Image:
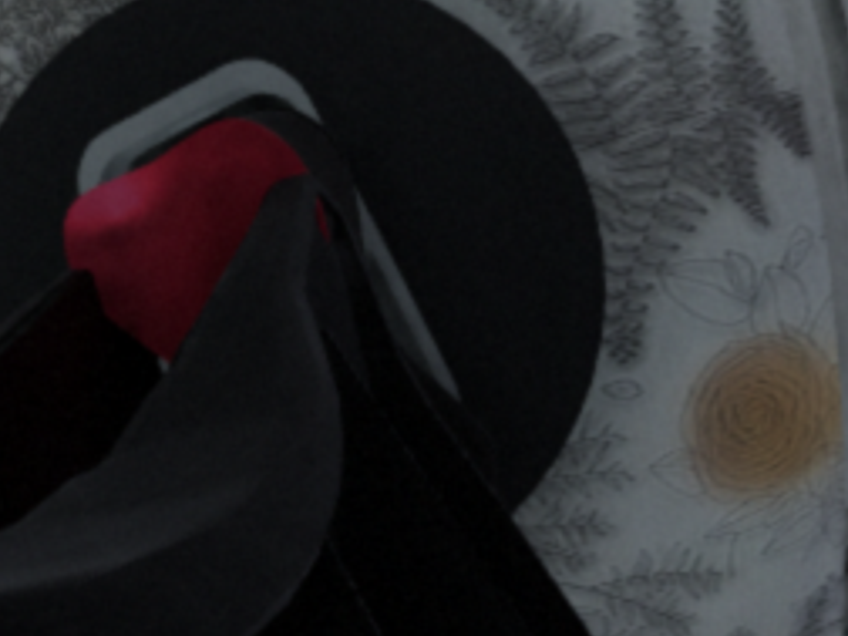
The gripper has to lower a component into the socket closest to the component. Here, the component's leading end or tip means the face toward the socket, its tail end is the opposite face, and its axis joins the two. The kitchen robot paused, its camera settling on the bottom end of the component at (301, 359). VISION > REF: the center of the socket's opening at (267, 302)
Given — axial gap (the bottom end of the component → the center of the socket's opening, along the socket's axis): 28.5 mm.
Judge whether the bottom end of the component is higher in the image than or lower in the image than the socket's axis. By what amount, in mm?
5 mm lower
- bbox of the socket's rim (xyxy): [78, 66, 461, 521]

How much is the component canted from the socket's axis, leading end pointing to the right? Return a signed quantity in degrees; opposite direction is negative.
3

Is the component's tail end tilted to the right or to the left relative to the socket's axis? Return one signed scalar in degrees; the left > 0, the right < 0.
3
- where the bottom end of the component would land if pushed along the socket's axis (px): (316, 328)
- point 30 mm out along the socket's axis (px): (241, 329)

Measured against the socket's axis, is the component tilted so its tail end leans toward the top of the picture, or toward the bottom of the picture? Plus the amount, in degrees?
5° down
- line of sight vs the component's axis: 19°
